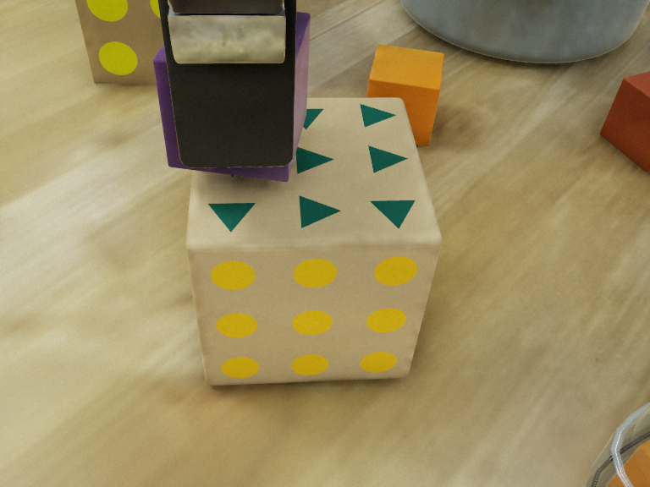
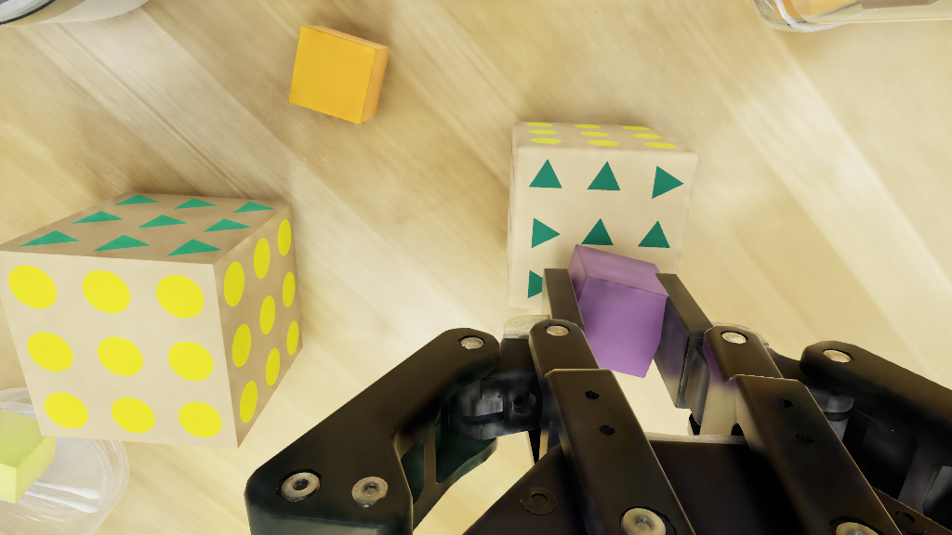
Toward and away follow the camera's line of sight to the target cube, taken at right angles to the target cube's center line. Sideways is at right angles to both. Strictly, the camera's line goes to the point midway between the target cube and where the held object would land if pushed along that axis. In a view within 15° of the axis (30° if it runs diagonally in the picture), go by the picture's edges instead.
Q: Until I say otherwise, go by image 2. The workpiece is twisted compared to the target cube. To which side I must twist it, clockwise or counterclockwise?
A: Counterclockwise
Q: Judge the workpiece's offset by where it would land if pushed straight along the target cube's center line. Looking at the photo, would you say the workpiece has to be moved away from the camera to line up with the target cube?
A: No
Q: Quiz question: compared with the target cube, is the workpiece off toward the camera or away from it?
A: Away from it
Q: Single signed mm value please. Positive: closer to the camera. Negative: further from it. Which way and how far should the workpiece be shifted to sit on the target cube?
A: 14.5
